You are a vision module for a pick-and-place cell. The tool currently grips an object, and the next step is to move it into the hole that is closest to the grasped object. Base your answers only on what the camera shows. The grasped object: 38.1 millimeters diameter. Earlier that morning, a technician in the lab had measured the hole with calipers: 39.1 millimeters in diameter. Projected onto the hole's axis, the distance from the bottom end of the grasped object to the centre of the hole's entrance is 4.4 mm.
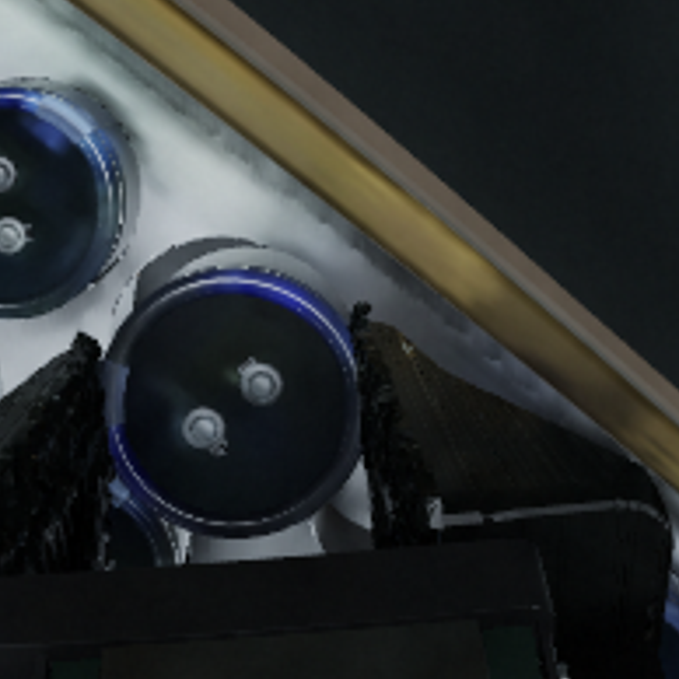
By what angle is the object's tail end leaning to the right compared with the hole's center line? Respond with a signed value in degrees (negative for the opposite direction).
-0.1

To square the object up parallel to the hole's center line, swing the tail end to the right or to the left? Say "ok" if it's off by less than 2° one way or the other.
ok

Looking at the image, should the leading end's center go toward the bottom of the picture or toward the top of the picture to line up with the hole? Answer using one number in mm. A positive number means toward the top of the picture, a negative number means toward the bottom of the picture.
+0.5

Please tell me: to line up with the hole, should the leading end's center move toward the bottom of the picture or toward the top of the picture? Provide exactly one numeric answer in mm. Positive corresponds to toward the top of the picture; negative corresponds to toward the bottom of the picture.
+0.5

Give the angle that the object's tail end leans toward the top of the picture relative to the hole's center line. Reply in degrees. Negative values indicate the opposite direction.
+5.8

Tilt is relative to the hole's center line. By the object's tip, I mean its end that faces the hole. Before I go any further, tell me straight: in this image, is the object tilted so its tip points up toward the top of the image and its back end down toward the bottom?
No
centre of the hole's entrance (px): (220, 348)
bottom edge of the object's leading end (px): (248, 464)
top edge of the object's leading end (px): (247, 246)
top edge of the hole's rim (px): (218, 236)
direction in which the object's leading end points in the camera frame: [0.01, -0.16, 0.99]
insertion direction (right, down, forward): [0.01, -0.25, 0.97]
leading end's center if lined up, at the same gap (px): (218, 354)
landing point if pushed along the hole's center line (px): (248, 350)
